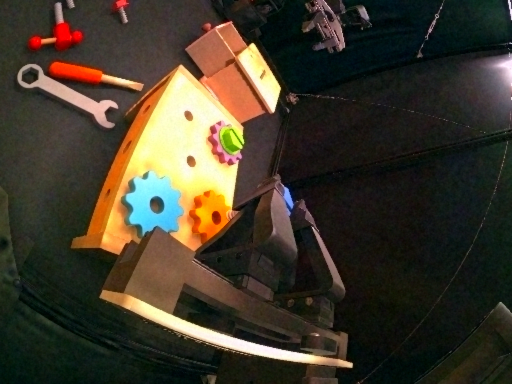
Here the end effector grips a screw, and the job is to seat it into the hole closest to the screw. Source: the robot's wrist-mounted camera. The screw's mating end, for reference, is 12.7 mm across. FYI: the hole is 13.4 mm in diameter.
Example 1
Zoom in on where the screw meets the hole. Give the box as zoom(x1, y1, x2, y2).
zoom(180, 170, 280, 270)
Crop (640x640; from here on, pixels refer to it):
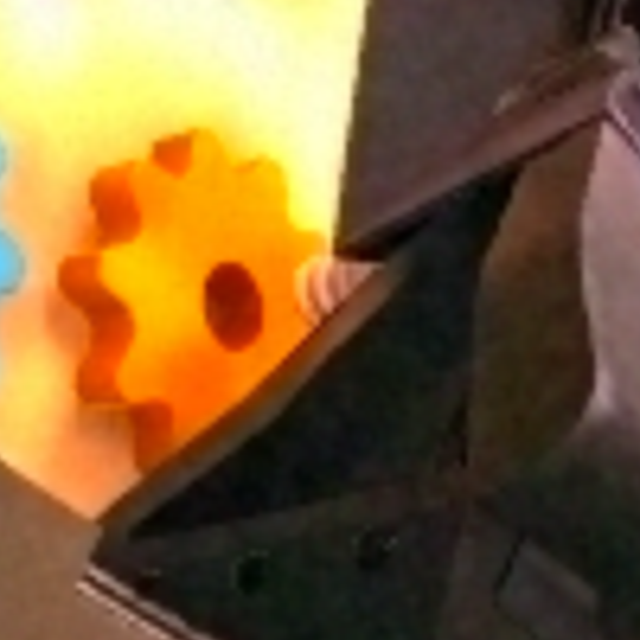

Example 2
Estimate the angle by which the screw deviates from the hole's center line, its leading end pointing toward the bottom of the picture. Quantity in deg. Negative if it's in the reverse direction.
4.3

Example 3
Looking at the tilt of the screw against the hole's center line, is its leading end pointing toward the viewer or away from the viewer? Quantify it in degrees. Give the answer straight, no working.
Away, 8.0°

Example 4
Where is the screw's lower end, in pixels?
(317, 292)

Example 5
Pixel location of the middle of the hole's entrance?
(234, 306)

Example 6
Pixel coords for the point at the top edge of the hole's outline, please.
(225, 261)

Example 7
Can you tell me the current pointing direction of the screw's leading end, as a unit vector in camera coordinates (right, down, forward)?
[-0.74, 0.27, 0.61]

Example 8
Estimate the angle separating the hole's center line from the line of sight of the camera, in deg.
48.2°

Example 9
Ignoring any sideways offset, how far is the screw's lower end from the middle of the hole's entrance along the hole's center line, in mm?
16.1 mm

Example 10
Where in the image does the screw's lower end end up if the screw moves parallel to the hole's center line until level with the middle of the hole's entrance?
(234, 307)

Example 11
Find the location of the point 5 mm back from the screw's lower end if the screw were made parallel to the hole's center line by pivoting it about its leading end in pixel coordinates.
(345, 287)

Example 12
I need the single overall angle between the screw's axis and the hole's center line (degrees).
9.1°
